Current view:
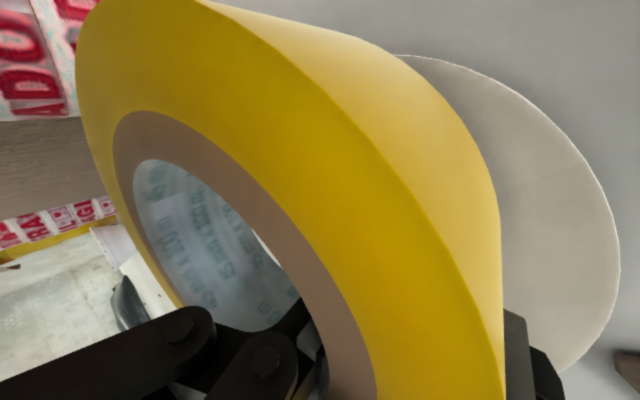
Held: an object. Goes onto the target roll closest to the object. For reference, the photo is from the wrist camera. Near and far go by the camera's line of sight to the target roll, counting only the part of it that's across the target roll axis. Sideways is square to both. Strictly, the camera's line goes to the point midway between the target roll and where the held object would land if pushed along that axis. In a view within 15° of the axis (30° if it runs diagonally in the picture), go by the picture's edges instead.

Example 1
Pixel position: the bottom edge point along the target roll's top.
(470, 393)
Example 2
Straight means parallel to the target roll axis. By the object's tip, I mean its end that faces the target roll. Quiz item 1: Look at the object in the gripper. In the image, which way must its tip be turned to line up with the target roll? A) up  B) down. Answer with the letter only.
B
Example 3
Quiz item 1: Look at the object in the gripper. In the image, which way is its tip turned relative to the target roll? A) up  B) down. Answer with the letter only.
A
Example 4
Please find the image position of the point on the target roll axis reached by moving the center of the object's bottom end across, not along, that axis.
(340, 262)
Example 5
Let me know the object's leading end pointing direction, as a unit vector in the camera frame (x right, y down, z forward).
[0.55, -0.41, 0.72]
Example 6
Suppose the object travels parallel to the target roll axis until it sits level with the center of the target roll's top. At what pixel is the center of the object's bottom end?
(324, 208)
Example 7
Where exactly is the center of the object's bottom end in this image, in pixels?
(301, 221)
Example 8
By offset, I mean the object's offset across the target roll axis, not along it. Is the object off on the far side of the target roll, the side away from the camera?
Yes
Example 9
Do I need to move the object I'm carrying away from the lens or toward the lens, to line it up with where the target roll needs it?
I need to move it toward the lens.
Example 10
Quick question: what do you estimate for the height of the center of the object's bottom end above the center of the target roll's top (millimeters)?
15.6 mm
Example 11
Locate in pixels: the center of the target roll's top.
(360, 244)
